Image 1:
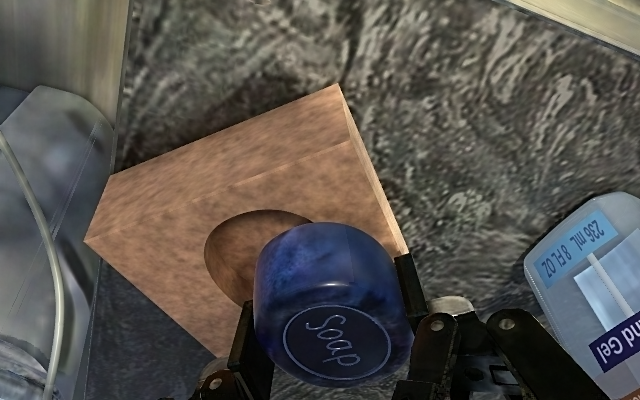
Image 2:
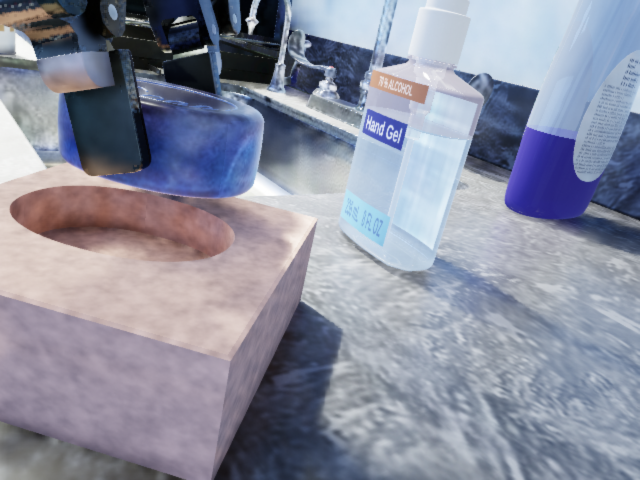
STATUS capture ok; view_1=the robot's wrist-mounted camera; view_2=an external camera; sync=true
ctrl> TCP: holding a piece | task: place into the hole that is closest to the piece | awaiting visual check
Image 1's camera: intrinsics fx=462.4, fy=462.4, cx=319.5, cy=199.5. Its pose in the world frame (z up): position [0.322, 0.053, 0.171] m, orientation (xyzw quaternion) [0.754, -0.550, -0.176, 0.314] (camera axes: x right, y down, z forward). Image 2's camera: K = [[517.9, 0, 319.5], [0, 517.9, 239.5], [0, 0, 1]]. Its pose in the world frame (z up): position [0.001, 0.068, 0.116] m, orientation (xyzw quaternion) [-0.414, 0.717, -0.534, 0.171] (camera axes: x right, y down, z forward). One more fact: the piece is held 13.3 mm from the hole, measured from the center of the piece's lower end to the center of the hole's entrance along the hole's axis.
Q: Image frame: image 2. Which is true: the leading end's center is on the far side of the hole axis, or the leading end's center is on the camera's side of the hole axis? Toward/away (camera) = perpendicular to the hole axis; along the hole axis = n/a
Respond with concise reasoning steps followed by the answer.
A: Image 2: leading end at (159, 169), hole at (127, 219)
Image 1: leading end at (330, 281), hole at (280, 272)
Let g be the gap along the axis, d the offset away from image 2's camera, and s the offset to the right in image 2
s ≈ 9.8 mm
In image 2 it looks 19.8 mm out along the axis: 0.92 g + 0.38 d - 0.01 s = 19.8
In image 1 it looks 4.4 mm out along the axis: 0.77 g - 0.49 d + 0.4 s = 4.4
Solving: g = 13.4 mm, d = 20.0 mm
So: Far side

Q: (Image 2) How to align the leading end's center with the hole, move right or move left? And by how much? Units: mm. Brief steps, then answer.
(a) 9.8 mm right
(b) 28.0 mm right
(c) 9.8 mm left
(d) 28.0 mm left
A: Leading end at (159, 169), hole at (127, 219)
Gap along the axis ≈ 13.3 mm
Pushed straight in, it lands at (156, 202)
Its miss has a component of 27.8 px right
Scale that way ≈ 2.84 px/mm
Offset = 27.8 / 2.84 = 9.8 mm
So: c
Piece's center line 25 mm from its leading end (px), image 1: (337, 336)
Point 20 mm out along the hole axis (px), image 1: (281, 311)
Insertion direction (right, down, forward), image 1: [-0.08, -0.67, 0.74]
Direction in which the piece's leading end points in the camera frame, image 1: [-0.09, -0.67, 0.74]
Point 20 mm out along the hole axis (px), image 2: (130, 164)
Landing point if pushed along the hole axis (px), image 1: (327, 256)

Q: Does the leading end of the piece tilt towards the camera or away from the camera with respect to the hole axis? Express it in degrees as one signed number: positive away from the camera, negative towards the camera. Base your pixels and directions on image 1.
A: 0

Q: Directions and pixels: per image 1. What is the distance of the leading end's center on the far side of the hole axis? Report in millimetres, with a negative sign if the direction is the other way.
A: -8.0
